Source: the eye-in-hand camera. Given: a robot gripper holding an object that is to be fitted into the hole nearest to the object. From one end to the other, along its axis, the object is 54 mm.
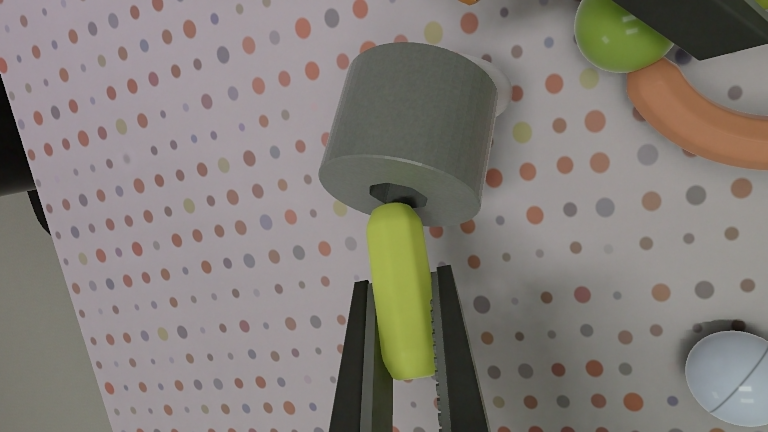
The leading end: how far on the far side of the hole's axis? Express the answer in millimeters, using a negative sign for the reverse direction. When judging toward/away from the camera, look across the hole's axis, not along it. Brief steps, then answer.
Leading end at (391, 208), hole at (397, 196)
Gap along the axis ≈ 2.9 mm
Pushed straight in, it lands at (392, 200)
Its miss has a component of 5.2 px further from the camera
Scale that way ≈ 1.12 px/mm
Offset = 5.2 / 1.12 = 4.6 mm
Answer: 4.6
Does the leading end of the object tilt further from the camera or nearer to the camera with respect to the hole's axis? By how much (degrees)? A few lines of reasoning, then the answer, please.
If it were straight, the object would be seen about 70° from end-on
It's seen about 69° from end-on
Its back end leans 70 - 69 = 1° nearer to the camera, so its leading end points further from the camera
Answer: 1 degree further
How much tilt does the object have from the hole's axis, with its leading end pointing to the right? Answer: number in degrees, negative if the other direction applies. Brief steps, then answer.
Leading end at (391, 208)
50 mm back along its center line: (413, 365)
If it were straight, that would be at (355, 363)
The difference has a component of 56.9 px to the right
At about 3.39 px/mm, that's 56.9 / 3.39 = 16.8 mm
Its back end leans asin(16.8 / 50) = 20° that way, so its leading end points to the left
Answer: -20
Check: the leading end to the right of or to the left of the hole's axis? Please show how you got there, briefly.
Leading end at (391, 208), hole at (397, 196)
Gap along the axis ≈ 2.9 mm
Pushed straight in, it lands at (392, 200)
Its miss has a component of 4.0 px to the left
Scale that way ≈ 3.07 px/mm
Offset = 4.0 / 3.07 = 1.3 mm
Answer: left
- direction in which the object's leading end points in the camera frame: [-0.13, -0.93, 0.34]
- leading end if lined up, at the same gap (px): (396, 204)
